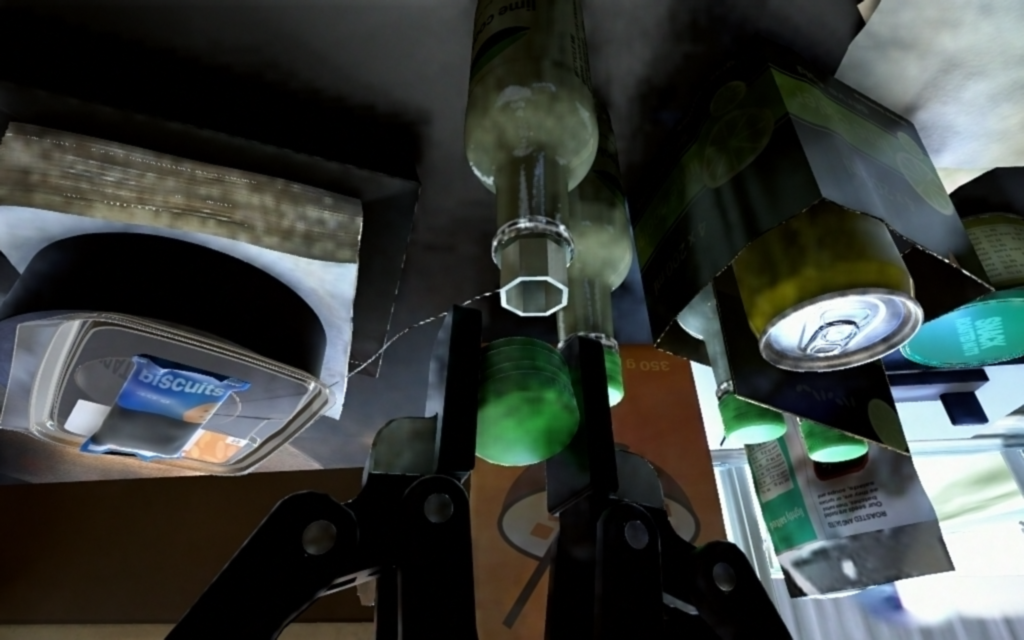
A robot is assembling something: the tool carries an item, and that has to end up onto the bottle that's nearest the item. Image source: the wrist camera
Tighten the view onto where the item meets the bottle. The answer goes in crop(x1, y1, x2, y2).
crop(310, 200, 670, 560)
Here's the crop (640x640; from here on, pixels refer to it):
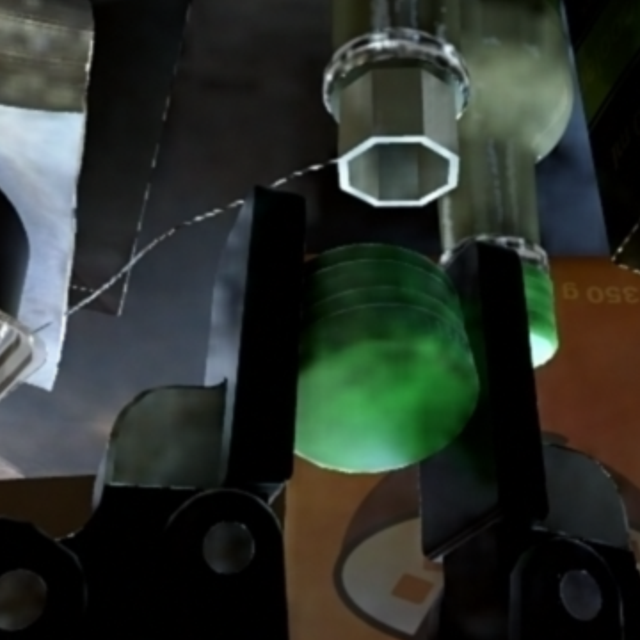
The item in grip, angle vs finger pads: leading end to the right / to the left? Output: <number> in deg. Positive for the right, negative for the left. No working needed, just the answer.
0.3
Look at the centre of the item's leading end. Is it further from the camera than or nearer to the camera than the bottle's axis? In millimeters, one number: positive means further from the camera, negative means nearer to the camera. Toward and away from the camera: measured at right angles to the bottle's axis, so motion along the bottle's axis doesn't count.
-12.8
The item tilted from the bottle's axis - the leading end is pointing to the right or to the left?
Left
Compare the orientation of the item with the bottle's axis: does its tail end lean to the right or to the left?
Right
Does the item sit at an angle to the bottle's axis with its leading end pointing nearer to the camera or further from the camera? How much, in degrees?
19.5° further
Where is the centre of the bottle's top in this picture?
(398, 172)
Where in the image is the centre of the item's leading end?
(360, 311)
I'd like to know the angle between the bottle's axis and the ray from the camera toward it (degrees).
54.6
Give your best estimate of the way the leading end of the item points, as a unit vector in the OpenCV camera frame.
[-0.11, -0.60, 0.79]
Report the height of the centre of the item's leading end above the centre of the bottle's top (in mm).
31.7
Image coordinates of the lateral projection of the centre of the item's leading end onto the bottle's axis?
(402, 352)
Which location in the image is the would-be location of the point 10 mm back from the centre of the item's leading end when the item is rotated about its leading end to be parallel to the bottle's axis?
(360, 382)
